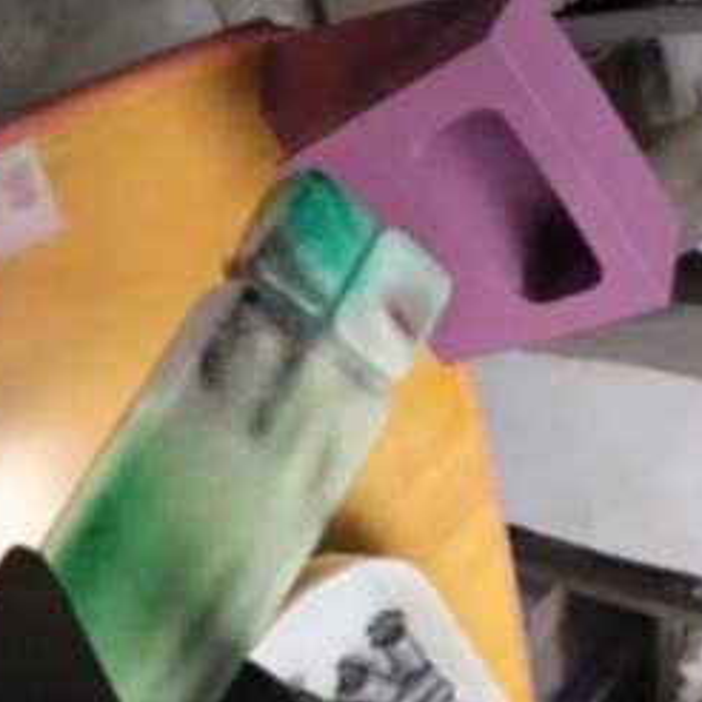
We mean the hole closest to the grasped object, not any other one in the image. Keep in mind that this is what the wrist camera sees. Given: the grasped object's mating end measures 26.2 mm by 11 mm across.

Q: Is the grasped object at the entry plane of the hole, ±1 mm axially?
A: no
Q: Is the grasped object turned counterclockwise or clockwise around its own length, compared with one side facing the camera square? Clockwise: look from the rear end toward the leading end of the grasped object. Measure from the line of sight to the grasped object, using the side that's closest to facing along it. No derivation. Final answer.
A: clockwise
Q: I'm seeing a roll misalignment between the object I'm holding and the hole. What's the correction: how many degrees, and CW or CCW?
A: 2° CW
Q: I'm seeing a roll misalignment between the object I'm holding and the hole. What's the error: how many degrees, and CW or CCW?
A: 2° CCW
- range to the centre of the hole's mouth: 10.4 cm
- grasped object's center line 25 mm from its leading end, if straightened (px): (284, 360)
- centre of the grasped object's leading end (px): (374, 224)
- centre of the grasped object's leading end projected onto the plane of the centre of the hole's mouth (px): (403, 179)
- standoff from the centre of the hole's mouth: 10.5 mm
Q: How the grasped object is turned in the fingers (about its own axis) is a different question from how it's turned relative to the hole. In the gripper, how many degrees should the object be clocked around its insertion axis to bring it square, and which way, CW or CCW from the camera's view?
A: 3° CCW
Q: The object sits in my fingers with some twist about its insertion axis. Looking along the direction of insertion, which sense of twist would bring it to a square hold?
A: Counterclockwise
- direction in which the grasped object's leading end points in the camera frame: [0.52, -0.82, 0.25]
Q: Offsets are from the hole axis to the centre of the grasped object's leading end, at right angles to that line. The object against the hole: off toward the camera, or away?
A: away
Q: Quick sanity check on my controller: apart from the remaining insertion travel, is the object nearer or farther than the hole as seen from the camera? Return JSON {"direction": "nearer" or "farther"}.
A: {"direction": "farther"}
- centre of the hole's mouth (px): (512, 214)
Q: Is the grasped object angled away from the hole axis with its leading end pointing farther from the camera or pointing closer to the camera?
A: closer
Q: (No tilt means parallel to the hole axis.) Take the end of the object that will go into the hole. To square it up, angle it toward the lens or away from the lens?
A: Away from the lens
